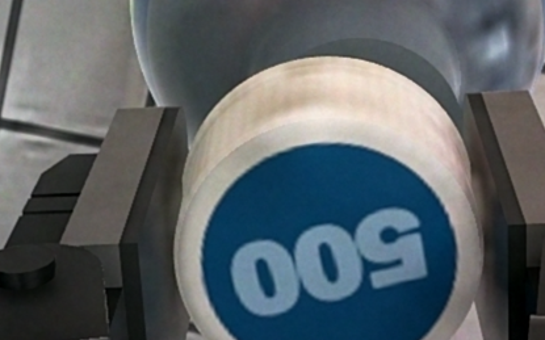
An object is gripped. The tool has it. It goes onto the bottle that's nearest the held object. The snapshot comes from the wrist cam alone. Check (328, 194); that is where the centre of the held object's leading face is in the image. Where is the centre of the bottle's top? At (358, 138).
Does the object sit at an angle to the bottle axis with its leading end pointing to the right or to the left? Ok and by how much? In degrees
right, 1 degree
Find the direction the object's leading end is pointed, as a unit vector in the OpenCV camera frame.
[-0.04, -0.30, 0.95]
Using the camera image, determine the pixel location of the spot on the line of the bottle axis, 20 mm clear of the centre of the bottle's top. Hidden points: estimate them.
(366, 212)
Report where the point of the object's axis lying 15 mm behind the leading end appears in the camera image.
(329, 253)
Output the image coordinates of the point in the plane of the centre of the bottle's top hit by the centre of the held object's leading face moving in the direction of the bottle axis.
(324, 140)
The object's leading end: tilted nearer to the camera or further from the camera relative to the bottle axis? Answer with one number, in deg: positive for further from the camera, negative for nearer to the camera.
2
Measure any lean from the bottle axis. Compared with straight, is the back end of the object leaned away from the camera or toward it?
Toward the camera
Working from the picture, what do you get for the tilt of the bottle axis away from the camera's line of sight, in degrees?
23 degrees
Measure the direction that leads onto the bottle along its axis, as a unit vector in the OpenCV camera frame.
[-0.06, -0.34, 0.94]
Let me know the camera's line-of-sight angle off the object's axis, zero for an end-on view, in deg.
23 degrees
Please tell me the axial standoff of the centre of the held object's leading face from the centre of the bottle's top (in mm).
15 mm
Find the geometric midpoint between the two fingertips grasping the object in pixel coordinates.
(328, 205)
